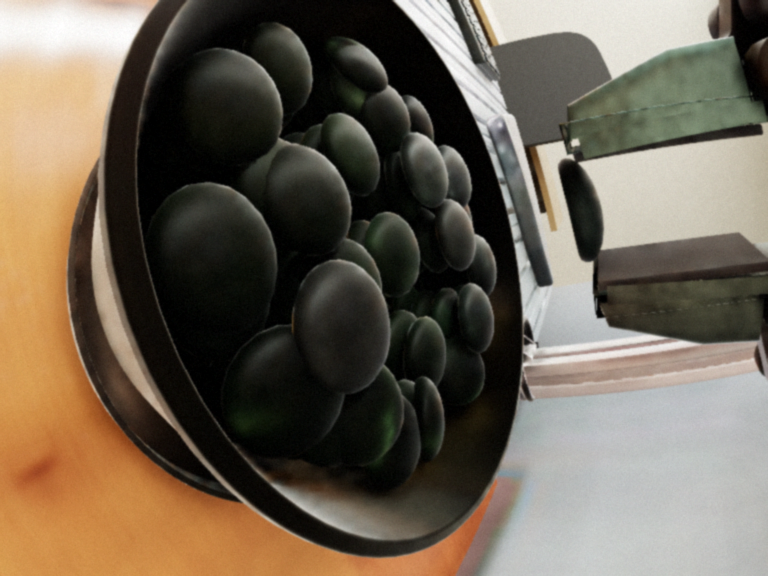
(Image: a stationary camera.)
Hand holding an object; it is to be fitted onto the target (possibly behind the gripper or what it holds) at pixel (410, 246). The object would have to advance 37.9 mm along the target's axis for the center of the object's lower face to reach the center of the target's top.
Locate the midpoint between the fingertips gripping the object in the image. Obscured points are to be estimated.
(568, 216)
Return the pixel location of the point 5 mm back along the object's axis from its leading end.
(592, 206)
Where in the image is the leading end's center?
(569, 211)
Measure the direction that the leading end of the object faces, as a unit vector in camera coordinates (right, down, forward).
[-0.83, 0.17, 0.54]
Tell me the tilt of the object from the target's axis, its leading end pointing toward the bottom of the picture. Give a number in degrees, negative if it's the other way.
1
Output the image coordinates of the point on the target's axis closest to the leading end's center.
(569, 210)
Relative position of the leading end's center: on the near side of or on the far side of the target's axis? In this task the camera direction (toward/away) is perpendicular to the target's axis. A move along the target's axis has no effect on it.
Near side
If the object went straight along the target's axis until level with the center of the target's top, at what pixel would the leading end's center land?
(407, 248)
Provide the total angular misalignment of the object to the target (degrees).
1 degree
